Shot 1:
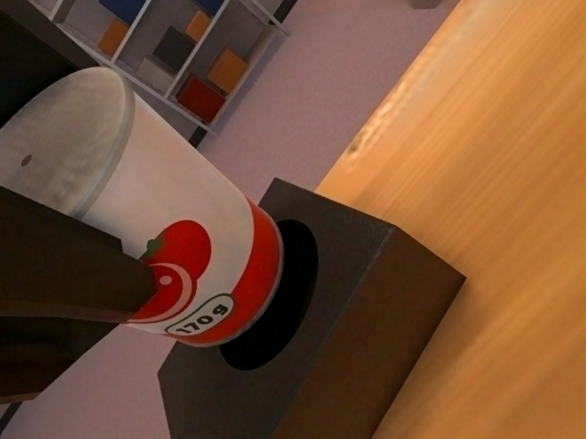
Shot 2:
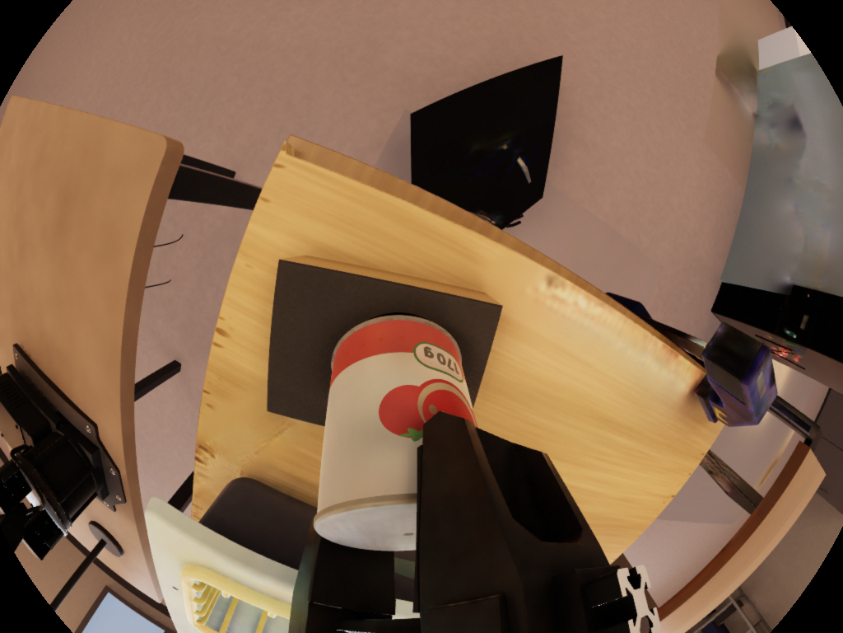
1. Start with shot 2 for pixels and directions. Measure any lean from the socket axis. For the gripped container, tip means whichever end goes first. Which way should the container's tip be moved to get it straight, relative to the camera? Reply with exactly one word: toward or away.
away
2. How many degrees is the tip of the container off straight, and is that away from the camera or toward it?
23.1°, toward the camera
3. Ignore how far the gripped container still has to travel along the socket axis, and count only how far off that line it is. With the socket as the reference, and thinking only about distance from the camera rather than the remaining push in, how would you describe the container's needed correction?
Further from the camera
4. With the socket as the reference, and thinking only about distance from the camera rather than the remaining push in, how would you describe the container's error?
Closer to the camera than the target
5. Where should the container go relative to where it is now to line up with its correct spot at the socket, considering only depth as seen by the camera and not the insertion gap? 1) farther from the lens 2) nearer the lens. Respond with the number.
1
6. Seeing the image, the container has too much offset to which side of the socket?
The left
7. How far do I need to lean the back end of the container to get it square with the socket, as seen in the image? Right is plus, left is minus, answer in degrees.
-7.0°
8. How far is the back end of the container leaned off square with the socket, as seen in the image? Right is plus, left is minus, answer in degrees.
7.0°
